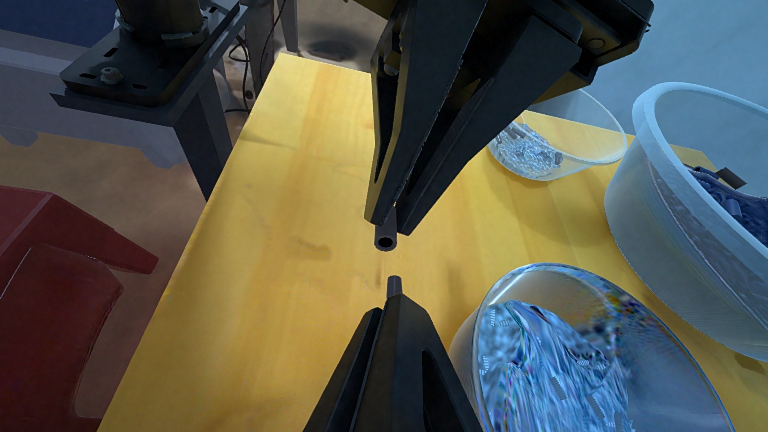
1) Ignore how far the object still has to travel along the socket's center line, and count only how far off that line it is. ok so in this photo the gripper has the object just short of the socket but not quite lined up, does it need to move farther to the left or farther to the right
farther to the left

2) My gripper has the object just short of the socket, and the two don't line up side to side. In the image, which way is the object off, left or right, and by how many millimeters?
Right, 3.4 mm
